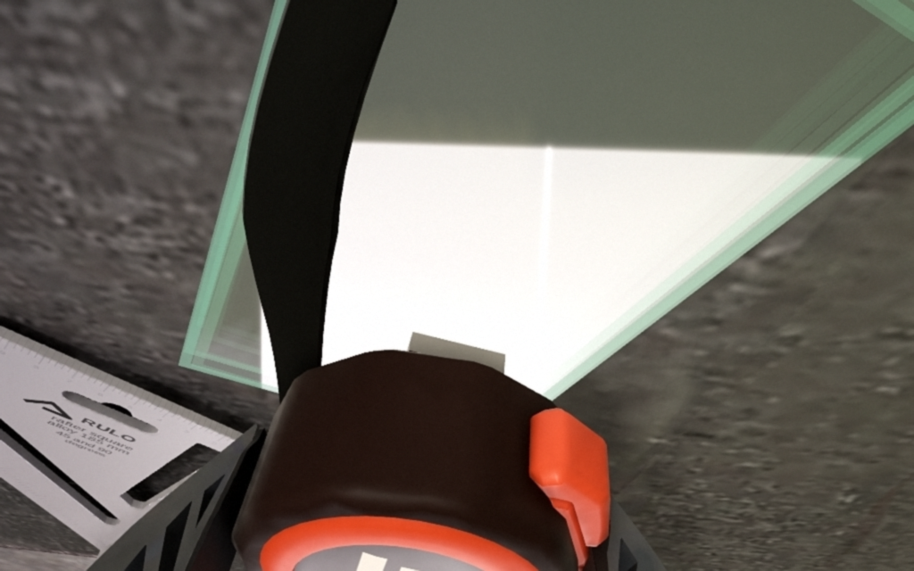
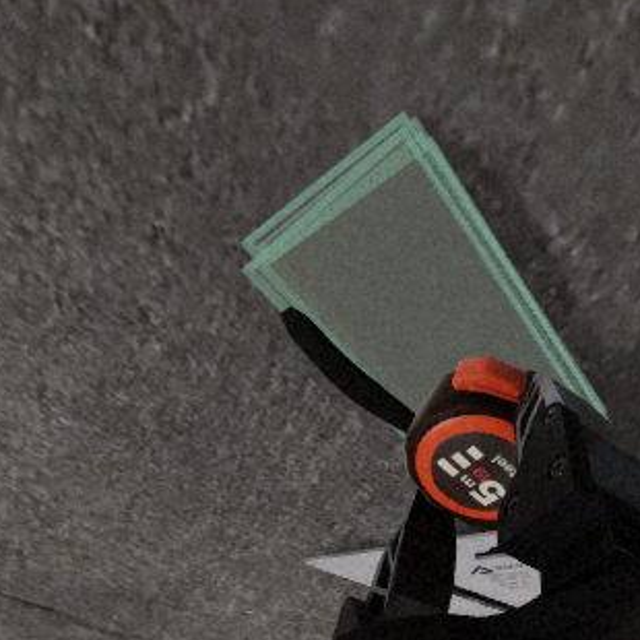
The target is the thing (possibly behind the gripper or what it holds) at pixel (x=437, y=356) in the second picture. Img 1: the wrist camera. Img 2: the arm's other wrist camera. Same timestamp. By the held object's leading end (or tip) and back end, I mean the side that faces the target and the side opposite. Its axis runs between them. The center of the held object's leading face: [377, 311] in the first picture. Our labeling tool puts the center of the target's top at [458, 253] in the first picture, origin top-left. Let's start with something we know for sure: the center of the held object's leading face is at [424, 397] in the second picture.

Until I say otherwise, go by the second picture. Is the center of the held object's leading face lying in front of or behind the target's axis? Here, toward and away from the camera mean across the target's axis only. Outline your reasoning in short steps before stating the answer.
The second picture: leading end at [424, 397], target at [437, 356]
The first picture: leading end at [377, 311], target at [458, 253]
Let g be the gap along the axis, d the offset away from the second picture's camera, and s the offset to the right in the second picture
s ≈ -1.8 mm
In the second picture it looks 18.5 mm out along the axis: 0.52 g + 0.86 d + 0.01 s = 18.5
In the first picture it looks 12.3 mm out along the axis: 0.75 g + 0.24 d + 0.61 s = 12.3
Solving: g = 13.6 mm, d = 13.3 mm
So: behind
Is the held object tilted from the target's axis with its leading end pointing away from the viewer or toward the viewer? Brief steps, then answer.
Leading end at [424, 397]
30 mm back along its center line: [405, 437]
If it were straight, that would be at [414, 441]
The difference has a component of 1.6 px toward the viewer
At about 1.94 px/mm, that's 1.6 / 1.94 = 0.8 mm
Its back end leans asin(0.8 / 30) = 2° that way, so its leading end points away from the viewer
So: away
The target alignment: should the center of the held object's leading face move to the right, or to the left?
right
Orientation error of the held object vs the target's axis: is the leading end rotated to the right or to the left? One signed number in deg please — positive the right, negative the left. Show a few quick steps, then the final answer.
Leading end at [424, 397]
30 mm back along its center line: [405, 437]
If it were straight, that would be at [414, 441]
The difference has a component of 9.6 px to the left
At about 2.61 px/mm, that's 9.6 / 2.61 = 3.7 mm
Its back end leans asin(3.7 / 30) = 7° that way, so its leading end points to the right
So: 7
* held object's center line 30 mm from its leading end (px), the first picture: [339, 456]
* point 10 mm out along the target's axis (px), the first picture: [453, 295]
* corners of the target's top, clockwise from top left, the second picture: [234, 265], [405, 125], [602, 430], [457, 494]
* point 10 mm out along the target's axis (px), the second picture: [435, 368]
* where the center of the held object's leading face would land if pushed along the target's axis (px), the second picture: [428, 380]
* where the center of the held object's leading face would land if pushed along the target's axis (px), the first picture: [388, 256]
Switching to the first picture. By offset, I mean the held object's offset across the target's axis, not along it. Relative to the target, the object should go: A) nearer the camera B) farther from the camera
A
